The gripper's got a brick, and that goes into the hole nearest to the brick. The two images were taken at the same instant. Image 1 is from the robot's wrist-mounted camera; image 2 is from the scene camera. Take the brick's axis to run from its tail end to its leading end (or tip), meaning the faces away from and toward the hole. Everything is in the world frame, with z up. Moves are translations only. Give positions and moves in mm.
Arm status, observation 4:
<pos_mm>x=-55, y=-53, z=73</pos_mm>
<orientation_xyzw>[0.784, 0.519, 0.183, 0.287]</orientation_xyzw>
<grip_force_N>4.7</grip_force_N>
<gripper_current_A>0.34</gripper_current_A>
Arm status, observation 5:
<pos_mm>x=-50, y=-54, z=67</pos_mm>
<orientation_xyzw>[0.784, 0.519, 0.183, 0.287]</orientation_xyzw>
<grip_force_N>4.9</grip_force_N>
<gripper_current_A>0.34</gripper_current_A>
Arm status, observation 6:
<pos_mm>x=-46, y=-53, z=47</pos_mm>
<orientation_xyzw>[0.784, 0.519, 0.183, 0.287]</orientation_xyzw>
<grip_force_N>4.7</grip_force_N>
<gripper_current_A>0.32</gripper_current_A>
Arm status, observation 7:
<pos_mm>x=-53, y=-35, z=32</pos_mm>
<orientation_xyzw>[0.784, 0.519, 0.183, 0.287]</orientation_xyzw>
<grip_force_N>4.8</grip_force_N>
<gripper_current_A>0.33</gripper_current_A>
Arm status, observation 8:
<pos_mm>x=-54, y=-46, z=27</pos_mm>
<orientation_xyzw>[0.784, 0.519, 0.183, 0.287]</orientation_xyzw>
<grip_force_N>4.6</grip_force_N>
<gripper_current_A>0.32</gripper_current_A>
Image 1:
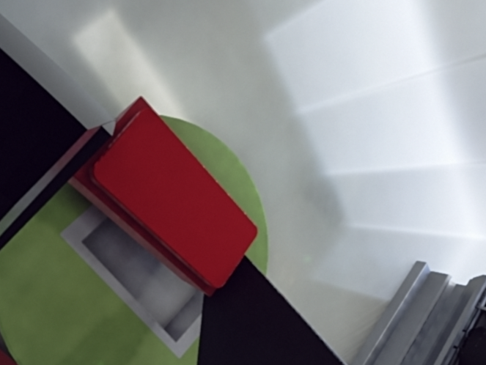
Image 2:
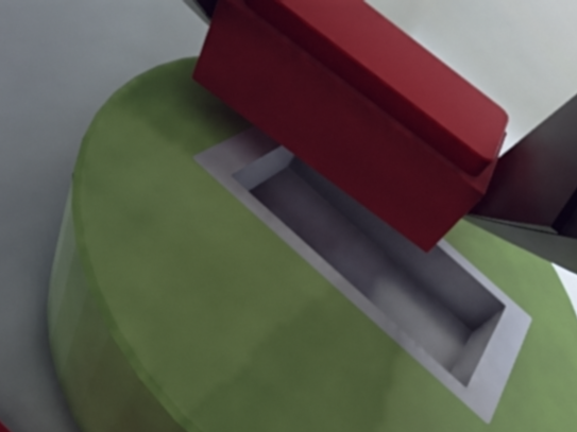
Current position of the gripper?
x=-54, y=-46, z=27
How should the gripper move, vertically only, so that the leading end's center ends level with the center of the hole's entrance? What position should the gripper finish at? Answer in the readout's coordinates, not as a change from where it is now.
x=-54, y=-46, z=23
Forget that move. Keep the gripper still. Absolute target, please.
x=-54, y=-46, z=27
